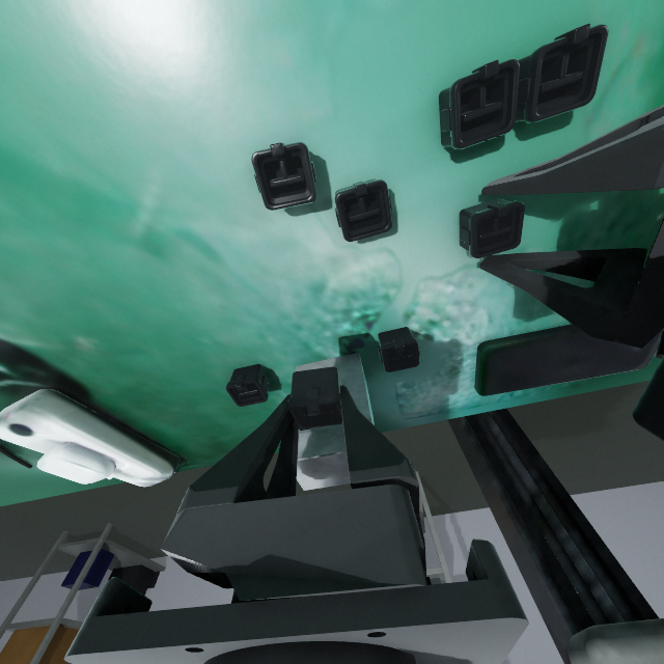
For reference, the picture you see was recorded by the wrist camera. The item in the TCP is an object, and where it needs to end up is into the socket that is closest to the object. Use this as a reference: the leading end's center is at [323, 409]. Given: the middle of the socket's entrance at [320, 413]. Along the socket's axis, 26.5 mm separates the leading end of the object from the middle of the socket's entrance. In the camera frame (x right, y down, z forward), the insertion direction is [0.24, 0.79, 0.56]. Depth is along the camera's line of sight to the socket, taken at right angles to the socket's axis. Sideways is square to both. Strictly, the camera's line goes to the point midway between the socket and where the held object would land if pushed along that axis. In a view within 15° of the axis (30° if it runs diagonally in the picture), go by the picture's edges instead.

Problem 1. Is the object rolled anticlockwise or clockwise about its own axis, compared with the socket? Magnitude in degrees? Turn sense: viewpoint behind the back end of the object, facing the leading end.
2 degrees clockwise

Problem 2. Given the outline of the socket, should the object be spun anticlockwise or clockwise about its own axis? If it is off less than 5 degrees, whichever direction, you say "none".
none

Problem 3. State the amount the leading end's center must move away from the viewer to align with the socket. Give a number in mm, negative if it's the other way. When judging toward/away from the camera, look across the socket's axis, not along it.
21

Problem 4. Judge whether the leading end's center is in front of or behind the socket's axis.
In front

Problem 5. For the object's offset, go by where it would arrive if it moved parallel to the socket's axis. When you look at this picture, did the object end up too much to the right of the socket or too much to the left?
right

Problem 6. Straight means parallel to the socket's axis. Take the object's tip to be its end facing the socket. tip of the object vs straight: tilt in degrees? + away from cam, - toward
+13°

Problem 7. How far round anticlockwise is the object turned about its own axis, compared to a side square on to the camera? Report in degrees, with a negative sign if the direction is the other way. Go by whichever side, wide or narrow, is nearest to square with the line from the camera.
-21
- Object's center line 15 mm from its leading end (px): [318, 397]
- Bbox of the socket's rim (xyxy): [298, 397, 342, 430]
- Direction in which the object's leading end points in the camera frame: [0.17, 0.66, 0.73]
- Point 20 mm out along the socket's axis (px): [312, 395]
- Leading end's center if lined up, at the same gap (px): [309, 389]
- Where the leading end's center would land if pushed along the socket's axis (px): [333, 433]
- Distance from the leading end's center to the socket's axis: 21 mm
